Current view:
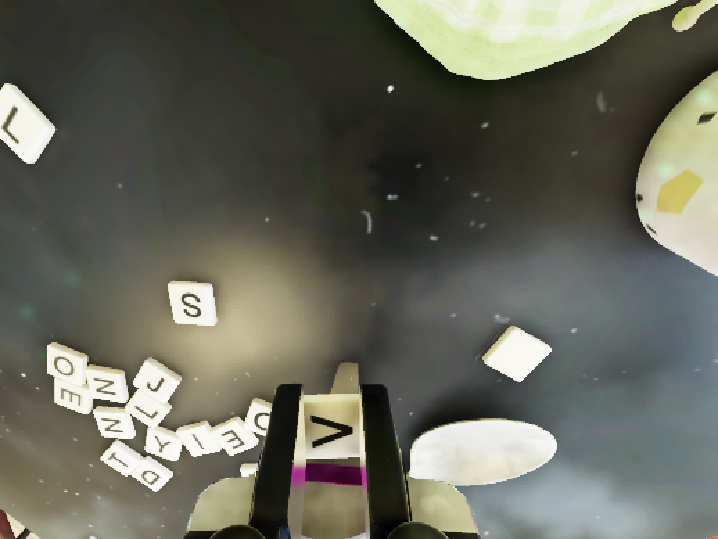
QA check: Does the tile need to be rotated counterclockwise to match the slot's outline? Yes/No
No
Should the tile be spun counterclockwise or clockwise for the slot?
Clockwise
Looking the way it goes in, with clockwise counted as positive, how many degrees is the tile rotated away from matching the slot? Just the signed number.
-9
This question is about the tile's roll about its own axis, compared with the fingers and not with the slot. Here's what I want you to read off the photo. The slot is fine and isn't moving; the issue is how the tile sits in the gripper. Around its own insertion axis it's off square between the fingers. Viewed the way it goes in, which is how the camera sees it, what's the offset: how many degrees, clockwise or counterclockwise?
3 degrees counterclockwise
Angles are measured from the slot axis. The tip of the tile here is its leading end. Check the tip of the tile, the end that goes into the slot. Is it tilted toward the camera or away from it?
Toward the camera
